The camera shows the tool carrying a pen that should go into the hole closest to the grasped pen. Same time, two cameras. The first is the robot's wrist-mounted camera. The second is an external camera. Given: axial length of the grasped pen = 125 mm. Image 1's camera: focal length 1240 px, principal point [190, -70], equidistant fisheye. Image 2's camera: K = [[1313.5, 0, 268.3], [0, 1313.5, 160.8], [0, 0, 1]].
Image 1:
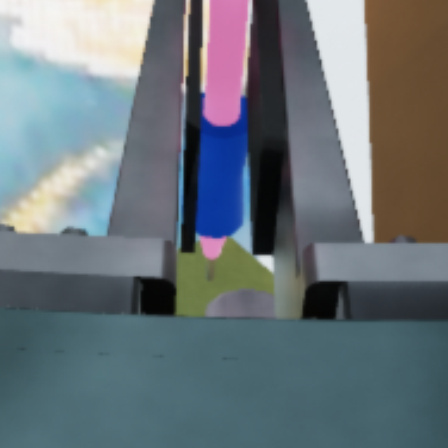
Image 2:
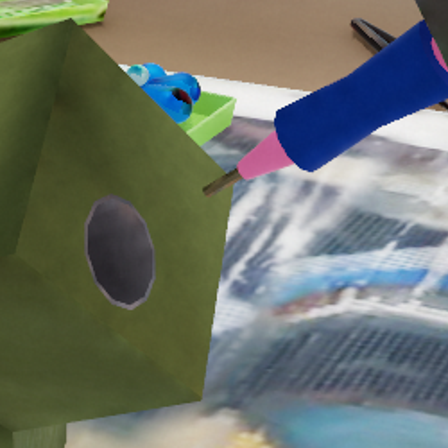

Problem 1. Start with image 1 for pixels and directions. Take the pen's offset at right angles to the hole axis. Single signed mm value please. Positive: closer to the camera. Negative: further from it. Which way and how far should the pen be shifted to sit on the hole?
-4

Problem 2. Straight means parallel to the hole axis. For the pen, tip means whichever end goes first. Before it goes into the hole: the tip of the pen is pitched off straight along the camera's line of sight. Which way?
Away from the lens

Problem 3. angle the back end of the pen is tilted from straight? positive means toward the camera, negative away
+13°

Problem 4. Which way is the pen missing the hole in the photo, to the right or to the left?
It's missing it to the left.

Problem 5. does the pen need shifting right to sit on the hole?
yes
